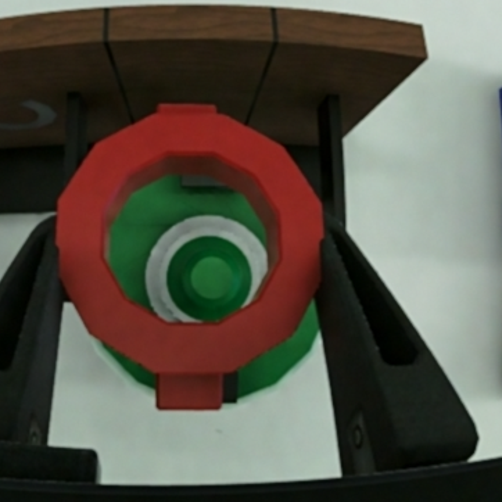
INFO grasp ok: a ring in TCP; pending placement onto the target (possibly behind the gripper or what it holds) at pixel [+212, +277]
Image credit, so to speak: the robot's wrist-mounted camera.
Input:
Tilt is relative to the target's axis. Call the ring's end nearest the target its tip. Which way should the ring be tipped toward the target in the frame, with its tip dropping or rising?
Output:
rising
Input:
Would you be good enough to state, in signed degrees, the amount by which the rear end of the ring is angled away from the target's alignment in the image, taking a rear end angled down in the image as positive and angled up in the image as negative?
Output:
-10°
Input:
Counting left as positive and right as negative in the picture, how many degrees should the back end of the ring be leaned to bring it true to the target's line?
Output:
3°
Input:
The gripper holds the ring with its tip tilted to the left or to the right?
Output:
The tip is tilted to the left.
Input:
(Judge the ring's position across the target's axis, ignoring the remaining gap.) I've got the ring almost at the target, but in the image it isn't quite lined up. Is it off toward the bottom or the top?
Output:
top
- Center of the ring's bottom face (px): (188, 249)
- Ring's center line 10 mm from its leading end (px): (191, 238)
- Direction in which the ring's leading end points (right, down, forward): [0.04, 0.13, 0.99]
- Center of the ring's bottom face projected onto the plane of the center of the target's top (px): (187, 258)
